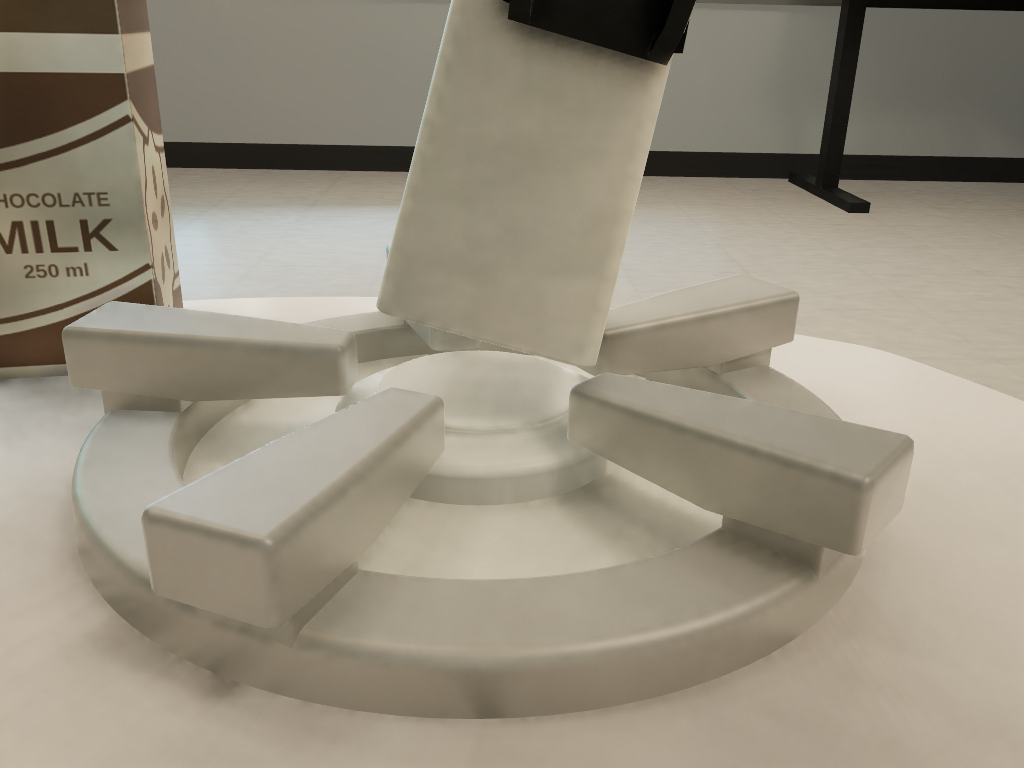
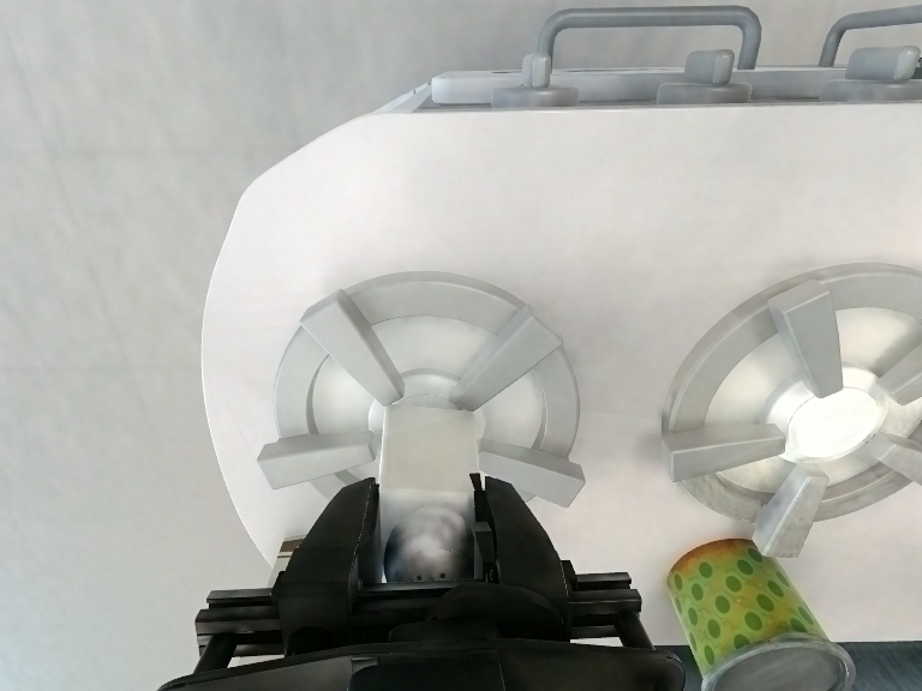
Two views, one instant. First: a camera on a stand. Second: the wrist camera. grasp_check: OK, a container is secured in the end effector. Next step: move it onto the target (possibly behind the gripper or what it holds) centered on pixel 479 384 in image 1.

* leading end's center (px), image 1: (498, 305)
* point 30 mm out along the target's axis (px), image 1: (480, 213)
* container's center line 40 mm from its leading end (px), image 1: (559, 61)
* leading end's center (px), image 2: (426, 448)
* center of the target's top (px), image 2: (426, 431)
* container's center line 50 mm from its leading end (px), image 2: (426, 524)
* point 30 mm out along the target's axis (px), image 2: (422, 481)
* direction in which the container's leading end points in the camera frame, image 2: [-0.06, -0.27, 0.96]
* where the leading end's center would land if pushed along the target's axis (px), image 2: (428, 425)
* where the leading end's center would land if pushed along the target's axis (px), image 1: (497, 386)
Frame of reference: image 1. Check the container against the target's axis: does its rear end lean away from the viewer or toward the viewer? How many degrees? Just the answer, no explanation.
toward, 4°
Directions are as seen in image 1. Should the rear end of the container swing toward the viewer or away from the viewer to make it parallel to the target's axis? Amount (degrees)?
away, 4°
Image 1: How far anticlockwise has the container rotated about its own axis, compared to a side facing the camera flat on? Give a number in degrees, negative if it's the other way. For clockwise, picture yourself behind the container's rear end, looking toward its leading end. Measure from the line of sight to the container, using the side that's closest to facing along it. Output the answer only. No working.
-3
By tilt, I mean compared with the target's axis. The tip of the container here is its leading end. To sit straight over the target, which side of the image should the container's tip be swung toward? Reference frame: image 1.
Right
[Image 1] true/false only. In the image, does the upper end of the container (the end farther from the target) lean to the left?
false
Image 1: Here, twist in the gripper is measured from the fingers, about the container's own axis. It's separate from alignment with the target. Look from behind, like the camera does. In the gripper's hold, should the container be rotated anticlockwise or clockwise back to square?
It should be rotated anticlockwise by 7 degrees.
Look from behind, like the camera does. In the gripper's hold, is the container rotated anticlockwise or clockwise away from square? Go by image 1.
It's rotated clockwise by 7 degrees.
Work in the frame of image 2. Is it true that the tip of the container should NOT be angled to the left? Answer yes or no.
yes
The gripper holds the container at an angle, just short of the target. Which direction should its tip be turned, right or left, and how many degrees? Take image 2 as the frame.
Right, 2 degrees
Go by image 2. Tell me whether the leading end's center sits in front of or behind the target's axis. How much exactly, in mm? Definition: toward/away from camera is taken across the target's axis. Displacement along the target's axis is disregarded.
in front, 3.2 mm
